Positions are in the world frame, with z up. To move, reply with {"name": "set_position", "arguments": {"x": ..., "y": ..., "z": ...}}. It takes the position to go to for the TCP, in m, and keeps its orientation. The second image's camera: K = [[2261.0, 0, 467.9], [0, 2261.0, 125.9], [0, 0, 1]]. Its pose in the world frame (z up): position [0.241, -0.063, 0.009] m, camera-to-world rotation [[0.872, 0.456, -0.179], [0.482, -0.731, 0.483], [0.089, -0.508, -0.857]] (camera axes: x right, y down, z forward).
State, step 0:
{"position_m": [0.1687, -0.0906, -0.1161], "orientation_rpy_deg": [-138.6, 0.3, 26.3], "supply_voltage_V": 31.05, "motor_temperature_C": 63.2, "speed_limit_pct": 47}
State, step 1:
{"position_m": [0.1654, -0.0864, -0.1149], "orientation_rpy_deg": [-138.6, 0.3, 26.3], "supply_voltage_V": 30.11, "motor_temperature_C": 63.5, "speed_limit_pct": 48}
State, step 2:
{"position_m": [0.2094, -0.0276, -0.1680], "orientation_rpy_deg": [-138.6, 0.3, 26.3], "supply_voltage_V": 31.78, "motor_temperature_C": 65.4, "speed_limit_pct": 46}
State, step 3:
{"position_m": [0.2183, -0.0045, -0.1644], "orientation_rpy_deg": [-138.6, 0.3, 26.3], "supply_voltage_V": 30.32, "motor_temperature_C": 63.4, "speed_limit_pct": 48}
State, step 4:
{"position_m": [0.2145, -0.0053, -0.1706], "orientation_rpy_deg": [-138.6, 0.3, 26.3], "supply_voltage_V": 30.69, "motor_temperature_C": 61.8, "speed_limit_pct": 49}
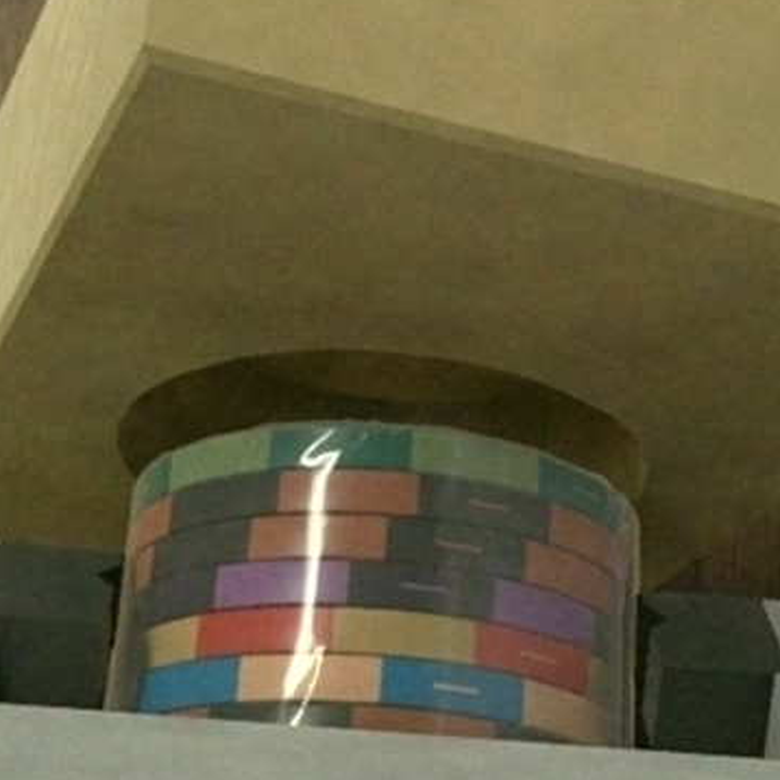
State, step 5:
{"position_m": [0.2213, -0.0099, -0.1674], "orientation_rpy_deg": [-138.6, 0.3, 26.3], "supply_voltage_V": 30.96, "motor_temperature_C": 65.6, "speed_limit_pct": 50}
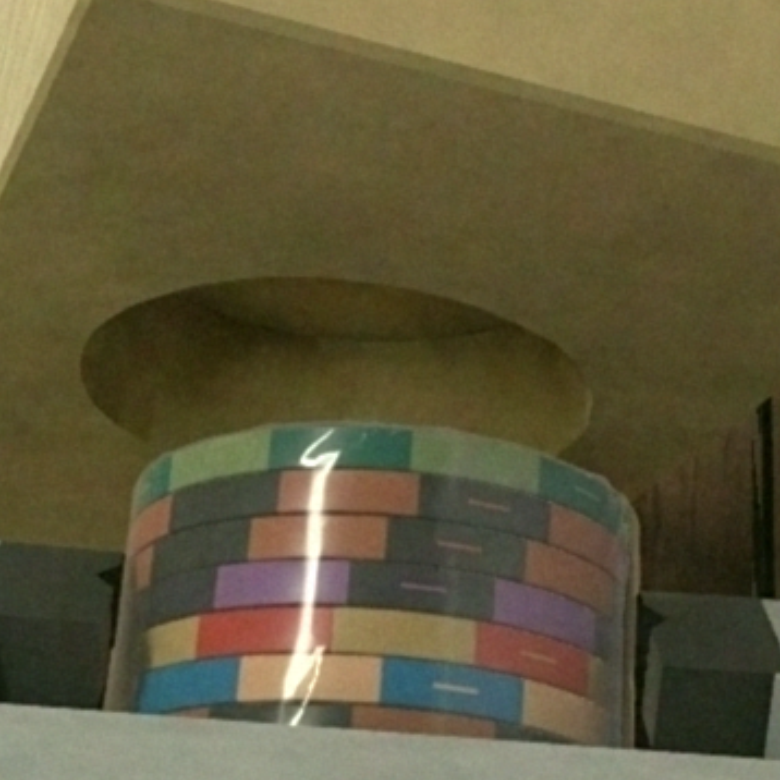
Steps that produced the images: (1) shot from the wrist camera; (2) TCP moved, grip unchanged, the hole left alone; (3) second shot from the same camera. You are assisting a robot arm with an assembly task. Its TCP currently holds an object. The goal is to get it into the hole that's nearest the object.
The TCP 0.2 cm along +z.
{"name": "set_position", "arguments": {"x": 0.2213, "y": -0.0099, "z": -0.1654}}
